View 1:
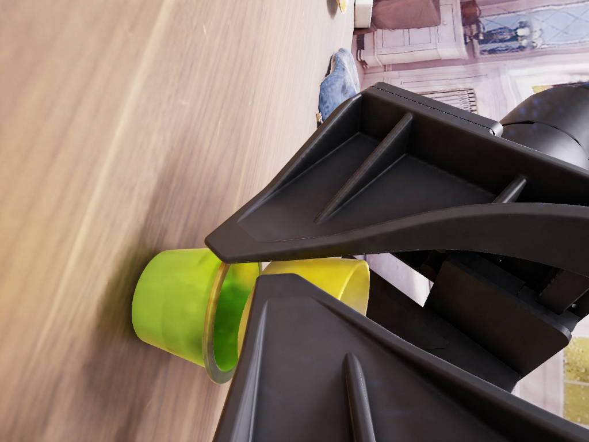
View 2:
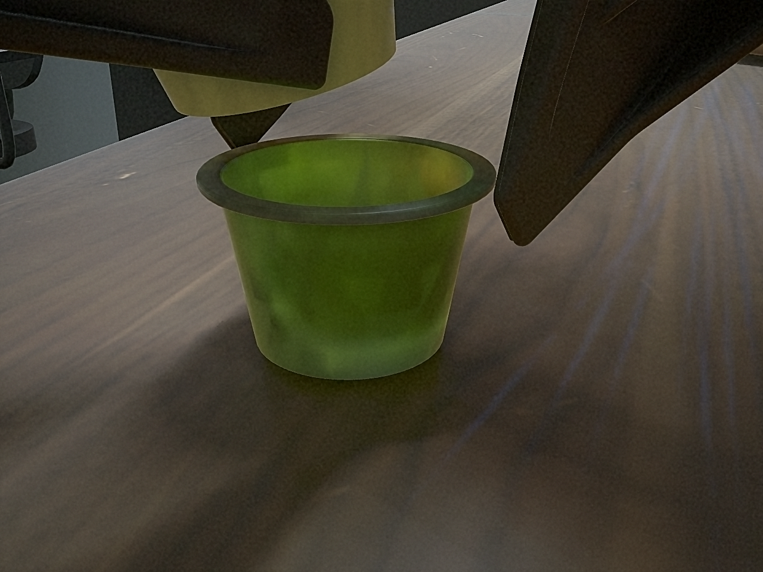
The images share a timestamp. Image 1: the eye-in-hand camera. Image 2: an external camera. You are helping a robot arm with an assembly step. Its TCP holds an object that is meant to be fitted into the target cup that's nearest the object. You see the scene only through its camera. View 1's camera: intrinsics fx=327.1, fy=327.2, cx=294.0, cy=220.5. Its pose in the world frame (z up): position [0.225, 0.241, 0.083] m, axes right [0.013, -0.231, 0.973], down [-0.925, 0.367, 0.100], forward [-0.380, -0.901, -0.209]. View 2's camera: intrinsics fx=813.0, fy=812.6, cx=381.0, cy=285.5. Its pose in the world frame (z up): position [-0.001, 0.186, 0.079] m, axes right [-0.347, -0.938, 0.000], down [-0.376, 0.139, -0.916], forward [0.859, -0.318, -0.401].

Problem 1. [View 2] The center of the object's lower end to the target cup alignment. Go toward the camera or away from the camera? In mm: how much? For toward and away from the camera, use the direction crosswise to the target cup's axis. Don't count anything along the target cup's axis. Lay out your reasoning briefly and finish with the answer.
View 2: leading end at [285, 75], target cup at [347, 166]
View 1: leading end at [272, 312], target cup at [240, 307]
Let g be the gap along the axis, d the offset away from view 2's camera, and s the offset to the right in view 2
s ≈ -11.0 mm
In view 2 it looks 17.0 mm out along the axis: 0.96 g + 0.26 d + 0.01 s = 17.0
In view 1 it looks -0.3 mm across the axis (down is positive): -0.92 d - 0.4 s = -0.3
Solving: g = 16.4 mm, d = 5.1 mm
Answer: toward, 5.1 mm
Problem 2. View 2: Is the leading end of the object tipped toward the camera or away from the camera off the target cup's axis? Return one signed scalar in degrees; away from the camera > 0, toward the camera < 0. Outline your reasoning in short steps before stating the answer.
If it were straight, the object would be seen about 81° from end-on
It's seen about 78° from end-on
Its back end leans 81 - 78 = 3° toward the camera, so its leading end points away from the camera
Answer: +3
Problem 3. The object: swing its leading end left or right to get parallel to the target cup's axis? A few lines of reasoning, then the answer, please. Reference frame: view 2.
Leading end at [285, 75]
10 mm back along its center line: [270, 21]
If it were straight, that would be at [283, 19]
The difference has a component of 12.8 px left
At about 5.54 px/mm, that's 12.8 / 5.54 = 2.3 mm
Its back end leans asin(2.3 / 10) = 13° that way, so its leading end points right
Answer: left
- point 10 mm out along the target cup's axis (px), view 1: [264, 311]
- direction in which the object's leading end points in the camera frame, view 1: [-0.89, -0.19, 0.42]
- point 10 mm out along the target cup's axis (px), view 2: [346, 114]
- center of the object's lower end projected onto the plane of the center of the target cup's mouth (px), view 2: [289, 161]
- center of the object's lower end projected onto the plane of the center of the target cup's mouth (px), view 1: [230, 305]
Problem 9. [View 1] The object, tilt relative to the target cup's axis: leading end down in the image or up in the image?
up
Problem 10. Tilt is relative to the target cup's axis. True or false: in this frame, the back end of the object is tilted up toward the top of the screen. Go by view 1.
False
